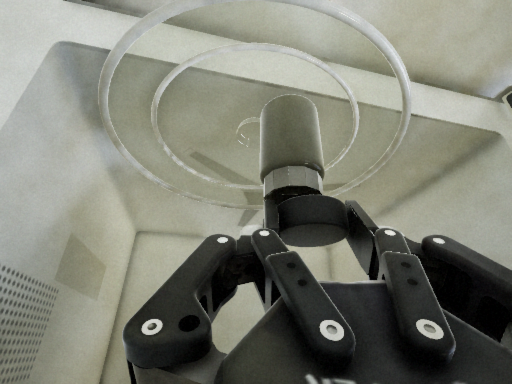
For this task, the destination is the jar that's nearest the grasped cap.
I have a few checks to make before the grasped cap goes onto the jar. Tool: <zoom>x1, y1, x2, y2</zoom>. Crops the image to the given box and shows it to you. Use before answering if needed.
<zoom>250, 130, 390, 270</zoom>
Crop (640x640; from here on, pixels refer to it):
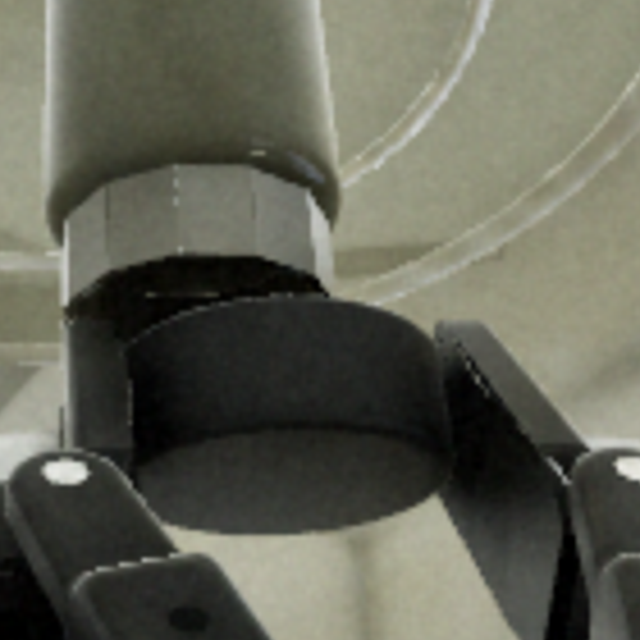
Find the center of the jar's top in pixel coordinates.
x=197, y=322
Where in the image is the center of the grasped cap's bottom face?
x=269, y=366
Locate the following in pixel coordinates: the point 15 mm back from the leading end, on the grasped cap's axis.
x=279, y=472
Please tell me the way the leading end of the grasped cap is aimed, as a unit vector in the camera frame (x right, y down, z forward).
[0.01, -0.88, 0.48]
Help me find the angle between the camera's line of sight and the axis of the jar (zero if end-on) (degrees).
63°
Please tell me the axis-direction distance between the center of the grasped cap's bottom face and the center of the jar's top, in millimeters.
6.3 mm
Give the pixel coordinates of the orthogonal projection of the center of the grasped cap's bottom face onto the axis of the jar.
x=200, y=364
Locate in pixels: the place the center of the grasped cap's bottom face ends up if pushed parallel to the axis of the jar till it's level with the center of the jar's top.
x=265, y=323
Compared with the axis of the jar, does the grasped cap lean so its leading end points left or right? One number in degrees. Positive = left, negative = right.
0
